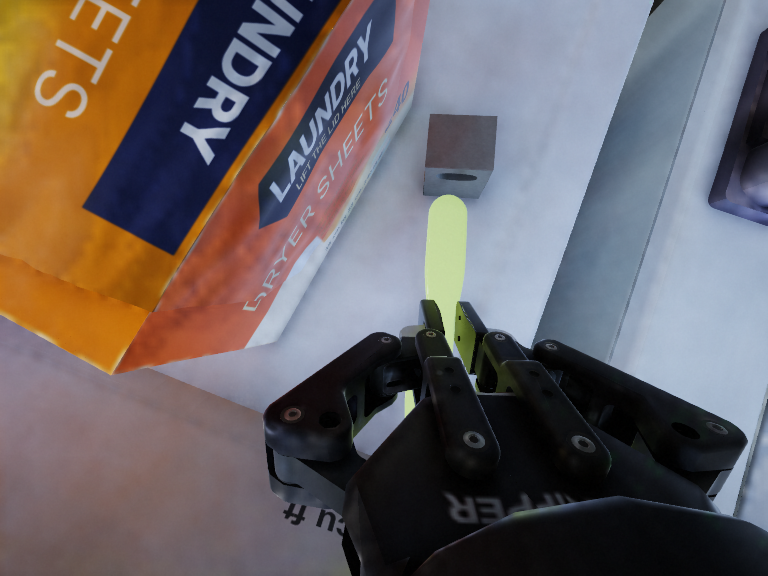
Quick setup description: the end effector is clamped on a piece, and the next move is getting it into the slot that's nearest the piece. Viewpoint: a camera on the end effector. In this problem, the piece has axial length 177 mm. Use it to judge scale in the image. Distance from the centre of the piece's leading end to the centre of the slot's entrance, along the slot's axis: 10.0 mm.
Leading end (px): [449, 195]
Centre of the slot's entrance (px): [456, 177]
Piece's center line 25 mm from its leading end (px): [446, 237]
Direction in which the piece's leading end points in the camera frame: [0.10, -0.99, 0.10]
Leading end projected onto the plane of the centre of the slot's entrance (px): [450, 178]
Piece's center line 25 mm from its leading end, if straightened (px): [445, 237]
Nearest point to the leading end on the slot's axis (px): [455, 194]

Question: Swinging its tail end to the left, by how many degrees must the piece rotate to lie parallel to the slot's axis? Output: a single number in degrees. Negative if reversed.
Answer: 0
